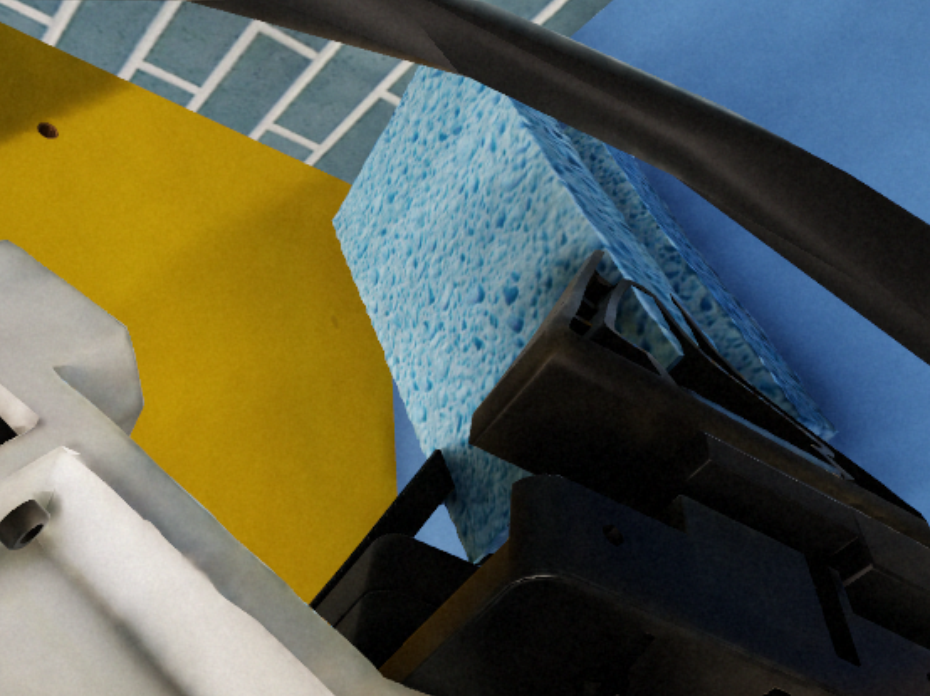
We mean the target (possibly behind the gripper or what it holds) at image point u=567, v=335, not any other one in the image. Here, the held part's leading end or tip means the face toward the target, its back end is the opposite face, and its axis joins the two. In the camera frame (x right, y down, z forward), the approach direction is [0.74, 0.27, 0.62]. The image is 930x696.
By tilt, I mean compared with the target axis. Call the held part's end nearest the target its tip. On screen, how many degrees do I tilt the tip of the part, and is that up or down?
10°, down
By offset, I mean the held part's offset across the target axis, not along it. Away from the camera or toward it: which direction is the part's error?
Away from the camera.
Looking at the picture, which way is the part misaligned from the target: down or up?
Up
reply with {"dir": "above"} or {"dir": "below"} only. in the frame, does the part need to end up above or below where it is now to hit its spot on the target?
{"dir": "below"}
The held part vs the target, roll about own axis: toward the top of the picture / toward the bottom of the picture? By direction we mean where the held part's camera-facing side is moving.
down
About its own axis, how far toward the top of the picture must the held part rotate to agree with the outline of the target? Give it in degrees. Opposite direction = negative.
+2
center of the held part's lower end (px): x=502, y=278
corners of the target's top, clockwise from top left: x=578, y=105, x=804, y=417, x=554, y=617, x=425, y=285
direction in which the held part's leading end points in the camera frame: [0.78, 0.09, 0.62]
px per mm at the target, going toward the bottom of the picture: 3.8
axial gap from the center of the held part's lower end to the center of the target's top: 22.8 mm
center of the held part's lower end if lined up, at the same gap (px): x=506, y=310
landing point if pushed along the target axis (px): x=562, y=304
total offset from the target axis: 9.5 mm
